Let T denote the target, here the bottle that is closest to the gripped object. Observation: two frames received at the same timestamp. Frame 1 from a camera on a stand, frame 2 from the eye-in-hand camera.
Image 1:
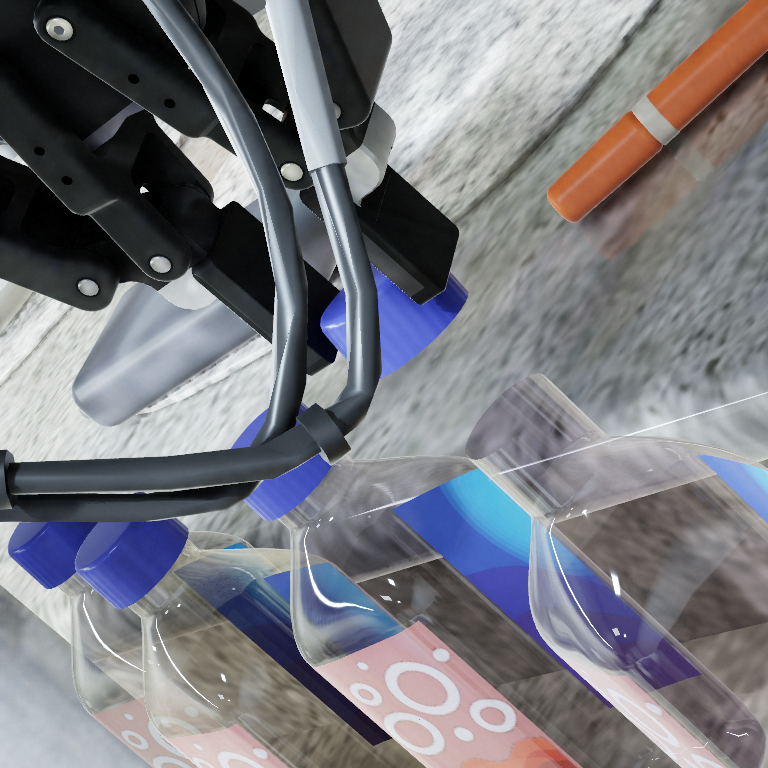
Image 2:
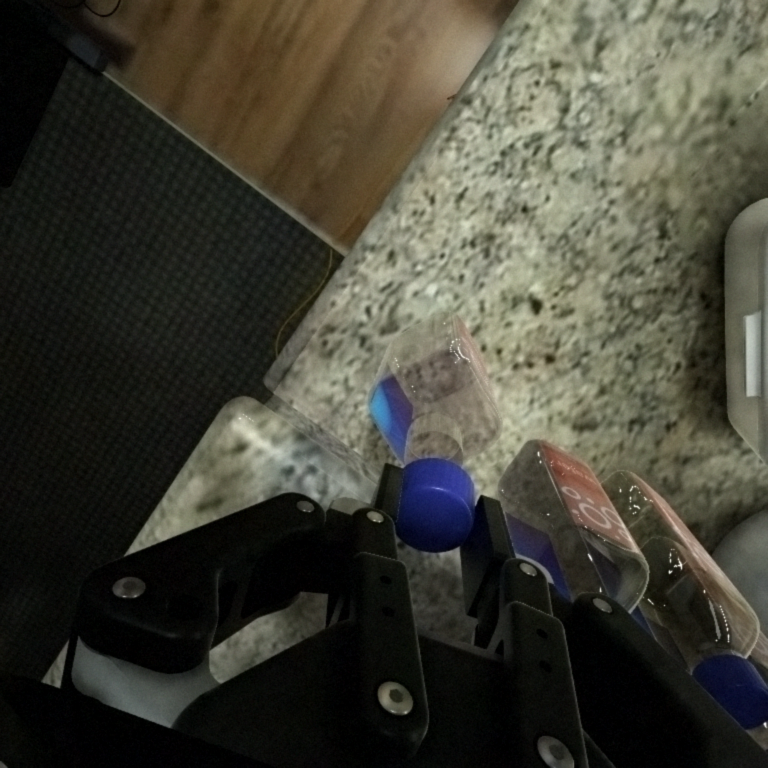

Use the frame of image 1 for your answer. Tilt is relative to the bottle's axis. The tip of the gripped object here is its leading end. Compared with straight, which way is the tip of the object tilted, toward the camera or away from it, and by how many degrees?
Toward the camera, 5°

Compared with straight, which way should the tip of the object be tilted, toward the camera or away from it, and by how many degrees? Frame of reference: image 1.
Away from the camera, 5°

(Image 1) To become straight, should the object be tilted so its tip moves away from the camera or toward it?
It should be tilted so its tip moves away from the camera.

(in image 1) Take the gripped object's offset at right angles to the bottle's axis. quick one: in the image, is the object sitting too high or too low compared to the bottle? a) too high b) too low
b

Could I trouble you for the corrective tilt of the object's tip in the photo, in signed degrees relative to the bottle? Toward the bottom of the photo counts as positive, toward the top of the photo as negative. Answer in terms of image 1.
-5°

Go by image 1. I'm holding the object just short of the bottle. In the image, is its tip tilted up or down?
Down

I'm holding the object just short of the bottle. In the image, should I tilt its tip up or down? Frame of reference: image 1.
Up
